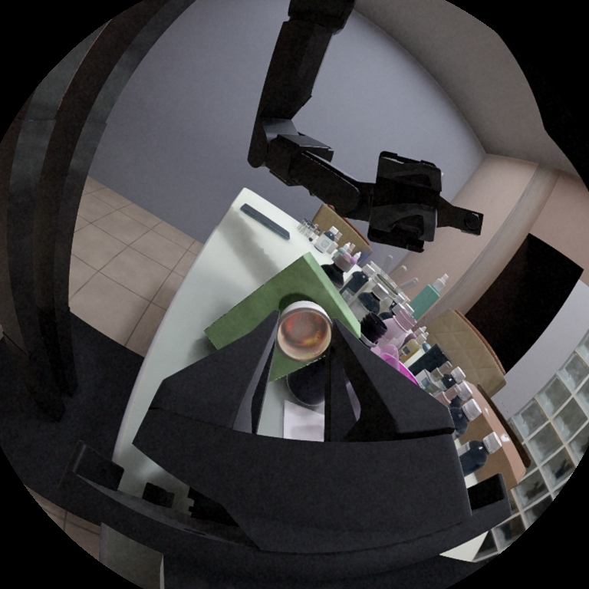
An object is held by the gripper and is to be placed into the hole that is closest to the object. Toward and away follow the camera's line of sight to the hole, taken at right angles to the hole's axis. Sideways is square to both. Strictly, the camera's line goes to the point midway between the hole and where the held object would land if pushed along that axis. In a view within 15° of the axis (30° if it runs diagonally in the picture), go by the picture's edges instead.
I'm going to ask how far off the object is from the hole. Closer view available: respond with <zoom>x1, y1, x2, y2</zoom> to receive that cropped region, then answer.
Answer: <zoom>270, 260, 400, 390</zoom>
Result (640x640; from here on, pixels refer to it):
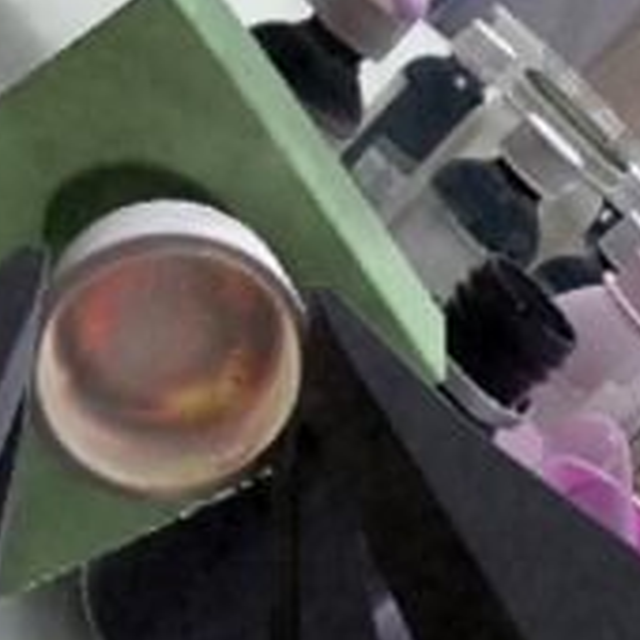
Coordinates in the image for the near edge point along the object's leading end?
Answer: (225, 212)
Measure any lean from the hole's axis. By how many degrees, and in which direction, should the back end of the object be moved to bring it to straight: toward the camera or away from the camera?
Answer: 10°, away from the camera
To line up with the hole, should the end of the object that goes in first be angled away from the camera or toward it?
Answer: toward
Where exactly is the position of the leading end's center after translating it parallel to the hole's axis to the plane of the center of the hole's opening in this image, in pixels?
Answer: (195, 263)
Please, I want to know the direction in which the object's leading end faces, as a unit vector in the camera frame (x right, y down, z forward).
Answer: [0.02, -0.22, 0.98]
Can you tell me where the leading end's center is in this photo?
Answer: (165, 319)
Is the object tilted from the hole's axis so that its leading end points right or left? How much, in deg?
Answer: 10° left
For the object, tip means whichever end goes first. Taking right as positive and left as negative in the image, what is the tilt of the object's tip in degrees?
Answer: -10°
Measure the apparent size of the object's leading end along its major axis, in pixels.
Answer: 248
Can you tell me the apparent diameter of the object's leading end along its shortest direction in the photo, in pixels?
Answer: 231
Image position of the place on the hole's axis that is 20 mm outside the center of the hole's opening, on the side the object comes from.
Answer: (90, 341)
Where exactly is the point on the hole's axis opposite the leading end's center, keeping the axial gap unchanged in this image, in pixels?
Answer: (97, 332)
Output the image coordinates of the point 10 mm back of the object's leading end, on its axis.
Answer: (167, 353)
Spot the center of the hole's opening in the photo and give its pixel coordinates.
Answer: (134, 276)
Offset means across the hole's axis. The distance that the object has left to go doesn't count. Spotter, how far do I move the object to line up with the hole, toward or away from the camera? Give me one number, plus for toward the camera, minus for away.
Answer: -5.9 mm
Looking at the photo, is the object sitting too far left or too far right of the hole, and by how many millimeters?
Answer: Too far right, 5.9 mm
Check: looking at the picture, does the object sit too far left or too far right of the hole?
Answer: Too far right
